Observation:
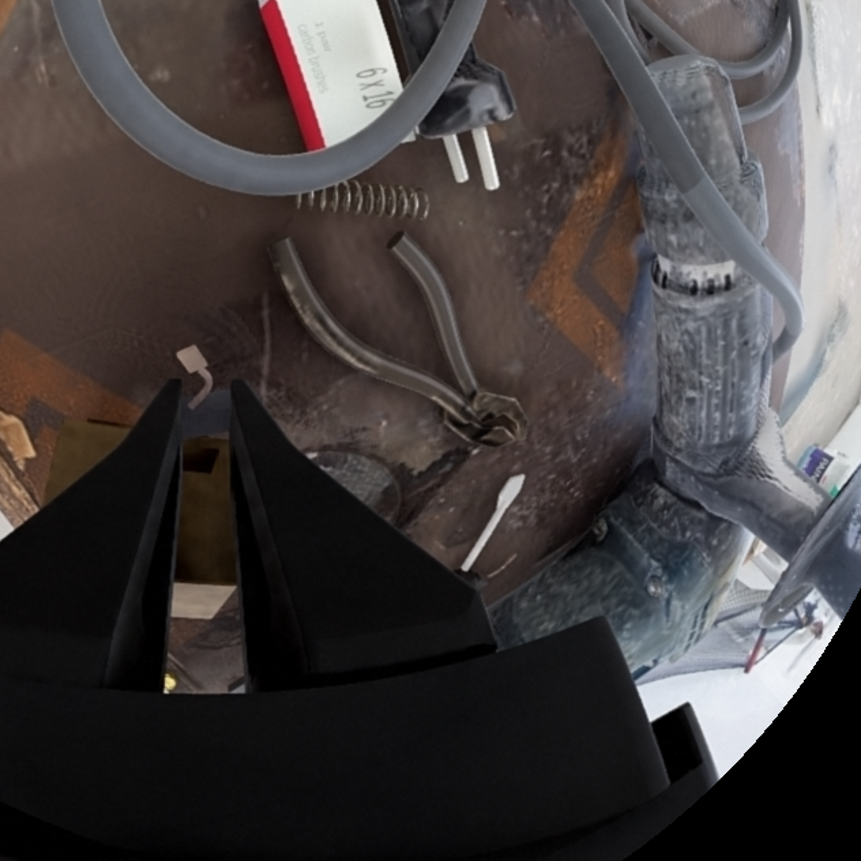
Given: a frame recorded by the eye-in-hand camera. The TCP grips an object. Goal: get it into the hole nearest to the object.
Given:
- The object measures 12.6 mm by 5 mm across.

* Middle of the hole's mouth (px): (189, 458)
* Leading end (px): (205, 426)
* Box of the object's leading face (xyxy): [177, 412, 234, 440]
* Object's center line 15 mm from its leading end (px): (204, 389)
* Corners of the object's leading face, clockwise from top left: (177, 422), (229, 412), (234, 430), (181, 440)
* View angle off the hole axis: 31°
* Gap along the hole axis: 15.2 mm
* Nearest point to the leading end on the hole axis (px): (198, 425)
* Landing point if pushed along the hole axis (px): (196, 459)
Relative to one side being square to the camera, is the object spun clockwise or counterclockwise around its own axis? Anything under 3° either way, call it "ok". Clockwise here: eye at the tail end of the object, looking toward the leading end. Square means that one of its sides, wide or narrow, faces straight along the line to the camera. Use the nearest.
Counterclockwise
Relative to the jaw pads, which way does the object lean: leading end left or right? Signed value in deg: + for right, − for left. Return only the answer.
2
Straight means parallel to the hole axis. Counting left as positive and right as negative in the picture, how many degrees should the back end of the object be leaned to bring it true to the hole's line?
-9°
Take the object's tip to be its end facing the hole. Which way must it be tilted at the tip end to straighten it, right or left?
left
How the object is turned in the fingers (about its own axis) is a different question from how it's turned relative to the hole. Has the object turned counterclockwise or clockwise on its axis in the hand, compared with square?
Counterclockwise
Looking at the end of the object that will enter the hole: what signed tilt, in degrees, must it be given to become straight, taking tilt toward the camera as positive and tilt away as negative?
5°
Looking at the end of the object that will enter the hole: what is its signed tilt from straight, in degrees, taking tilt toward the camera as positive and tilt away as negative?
-5°
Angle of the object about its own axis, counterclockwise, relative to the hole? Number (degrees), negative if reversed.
14
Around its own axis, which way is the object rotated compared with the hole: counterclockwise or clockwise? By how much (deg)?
14° counterclockwise
